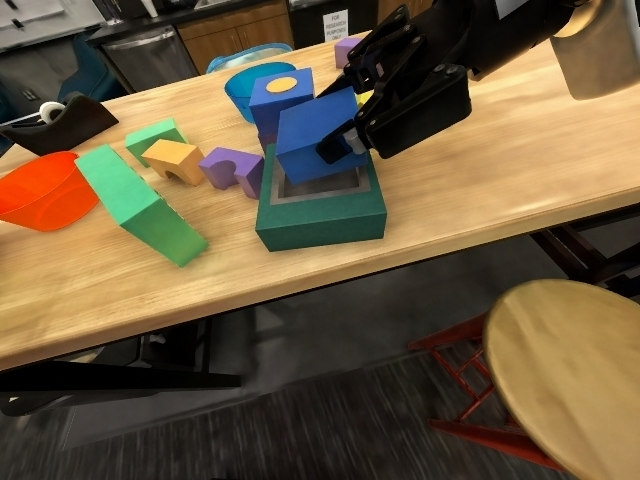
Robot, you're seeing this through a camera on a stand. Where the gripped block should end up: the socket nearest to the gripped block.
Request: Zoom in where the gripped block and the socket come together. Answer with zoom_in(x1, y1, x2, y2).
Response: zoom_in(250, 30, 450, 230)
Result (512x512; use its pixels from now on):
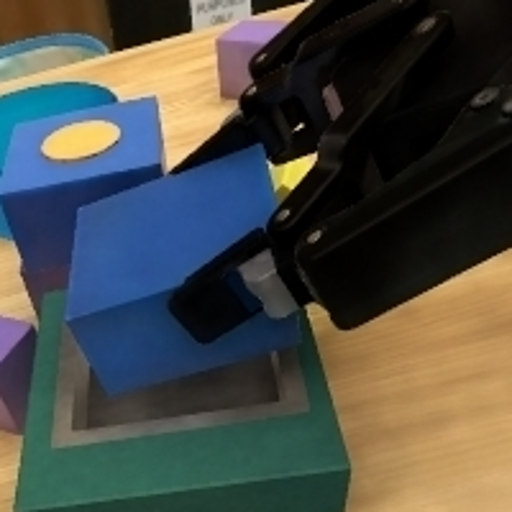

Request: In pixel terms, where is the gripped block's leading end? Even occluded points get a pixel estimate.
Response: (196, 311)

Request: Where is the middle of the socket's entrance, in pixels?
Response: (172, 347)

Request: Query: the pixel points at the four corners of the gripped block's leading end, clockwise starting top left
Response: (113, 285), (276, 232), (303, 345), (107, 399)

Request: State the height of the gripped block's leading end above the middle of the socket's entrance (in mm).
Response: 7 mm

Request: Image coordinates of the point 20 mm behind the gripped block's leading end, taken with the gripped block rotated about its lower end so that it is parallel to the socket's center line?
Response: (189, 266)

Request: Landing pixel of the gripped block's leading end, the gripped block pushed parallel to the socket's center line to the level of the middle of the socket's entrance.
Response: (198, 325)

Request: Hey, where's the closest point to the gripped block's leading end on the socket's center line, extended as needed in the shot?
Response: (169, 333)

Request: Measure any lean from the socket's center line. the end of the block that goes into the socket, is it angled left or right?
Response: right

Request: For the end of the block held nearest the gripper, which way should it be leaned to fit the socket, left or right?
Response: right

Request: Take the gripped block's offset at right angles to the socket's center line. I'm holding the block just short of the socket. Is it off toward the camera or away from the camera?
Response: It's off away from the camera.

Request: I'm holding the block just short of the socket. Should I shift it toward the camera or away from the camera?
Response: I should shift it toward the camera.

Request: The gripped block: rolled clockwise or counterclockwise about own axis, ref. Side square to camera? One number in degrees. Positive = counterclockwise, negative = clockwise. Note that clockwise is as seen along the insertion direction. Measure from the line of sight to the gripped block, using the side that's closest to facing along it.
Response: -9
